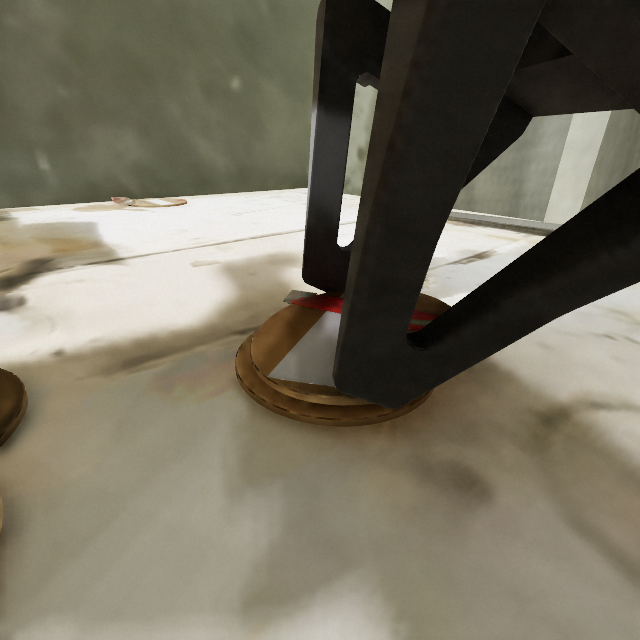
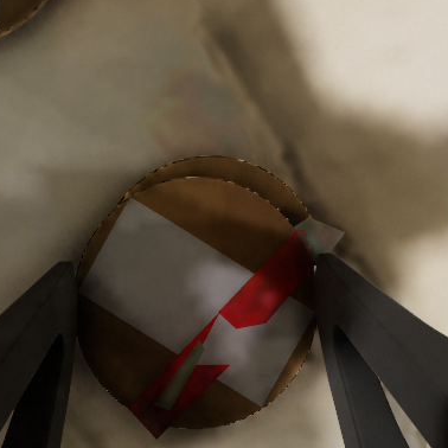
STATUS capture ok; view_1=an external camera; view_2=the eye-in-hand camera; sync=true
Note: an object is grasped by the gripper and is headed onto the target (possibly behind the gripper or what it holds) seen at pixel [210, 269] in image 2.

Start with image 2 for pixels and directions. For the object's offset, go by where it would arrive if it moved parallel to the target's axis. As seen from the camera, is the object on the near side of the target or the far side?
far
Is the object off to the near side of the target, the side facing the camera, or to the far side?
far
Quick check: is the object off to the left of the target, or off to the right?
It's off to the left.
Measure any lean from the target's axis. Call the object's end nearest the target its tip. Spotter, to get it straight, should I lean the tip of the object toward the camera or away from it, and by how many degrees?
Toward the camera, 9°
